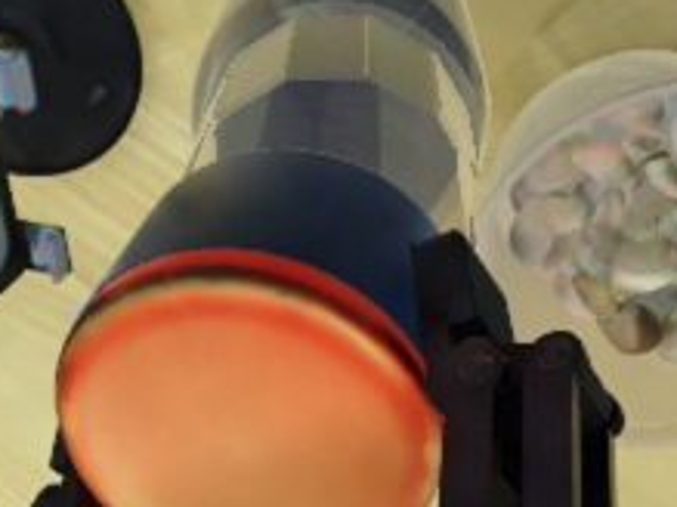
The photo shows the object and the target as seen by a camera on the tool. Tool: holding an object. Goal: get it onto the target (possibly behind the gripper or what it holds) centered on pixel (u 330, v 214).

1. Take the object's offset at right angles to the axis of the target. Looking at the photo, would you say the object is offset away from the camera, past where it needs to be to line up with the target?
Yes
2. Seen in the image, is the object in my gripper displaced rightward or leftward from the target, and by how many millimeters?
Leftward, 5 mm
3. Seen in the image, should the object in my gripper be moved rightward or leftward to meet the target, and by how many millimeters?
Rightward, 5 mm
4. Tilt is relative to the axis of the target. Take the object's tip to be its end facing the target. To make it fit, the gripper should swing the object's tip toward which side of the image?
Left
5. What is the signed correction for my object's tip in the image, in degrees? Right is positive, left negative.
-8°
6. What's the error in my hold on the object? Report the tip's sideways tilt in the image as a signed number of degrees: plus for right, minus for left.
8°
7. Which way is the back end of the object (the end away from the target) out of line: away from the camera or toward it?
Toward it
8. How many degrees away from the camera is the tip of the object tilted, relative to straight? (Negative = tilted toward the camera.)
2°
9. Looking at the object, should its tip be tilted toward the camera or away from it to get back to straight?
toward
